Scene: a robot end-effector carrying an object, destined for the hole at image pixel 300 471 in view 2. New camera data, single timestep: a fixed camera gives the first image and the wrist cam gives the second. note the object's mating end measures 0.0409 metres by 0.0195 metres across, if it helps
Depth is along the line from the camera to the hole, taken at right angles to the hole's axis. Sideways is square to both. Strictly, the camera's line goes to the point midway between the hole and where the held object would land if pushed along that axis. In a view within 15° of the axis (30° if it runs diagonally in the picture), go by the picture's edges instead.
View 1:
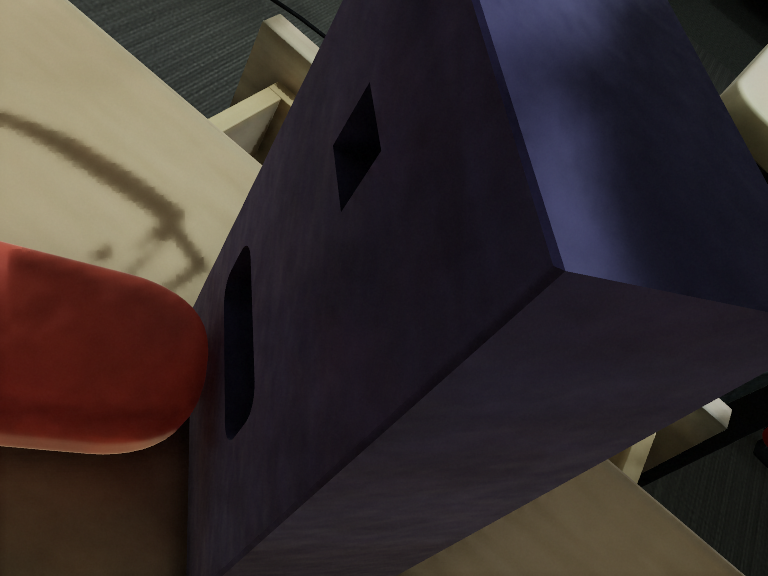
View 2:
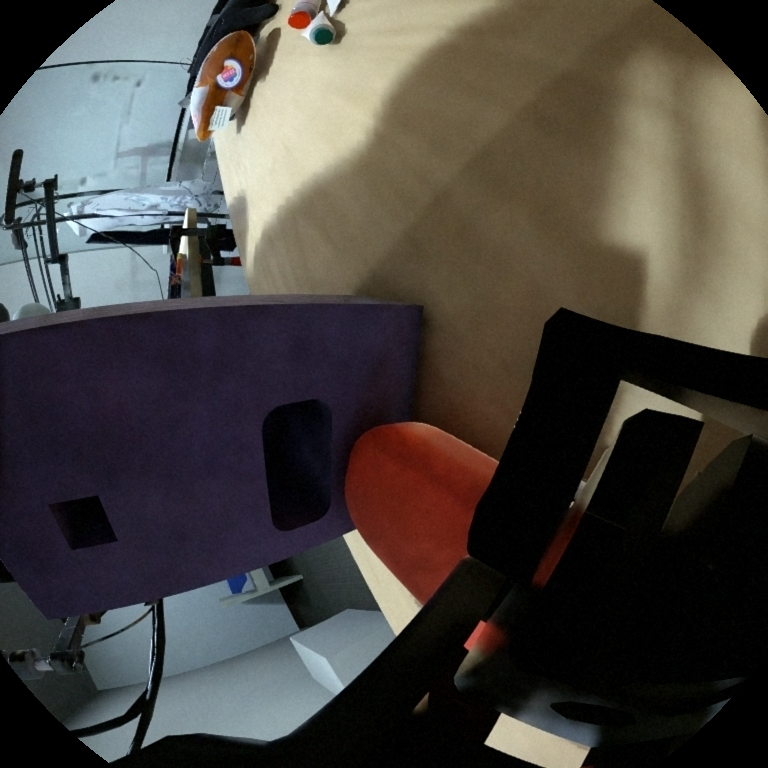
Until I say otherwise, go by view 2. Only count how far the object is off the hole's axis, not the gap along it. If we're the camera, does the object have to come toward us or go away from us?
toward us
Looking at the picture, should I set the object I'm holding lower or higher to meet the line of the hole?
lower
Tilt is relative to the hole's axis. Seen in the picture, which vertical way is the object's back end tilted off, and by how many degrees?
Down, 4°
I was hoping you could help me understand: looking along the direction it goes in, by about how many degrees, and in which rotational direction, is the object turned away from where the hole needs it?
7° clockwise
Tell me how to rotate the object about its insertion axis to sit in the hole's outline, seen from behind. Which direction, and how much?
Counterclockwise, 7 degrees
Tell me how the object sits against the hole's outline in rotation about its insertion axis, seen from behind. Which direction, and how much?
Clockwise, 7 degrees
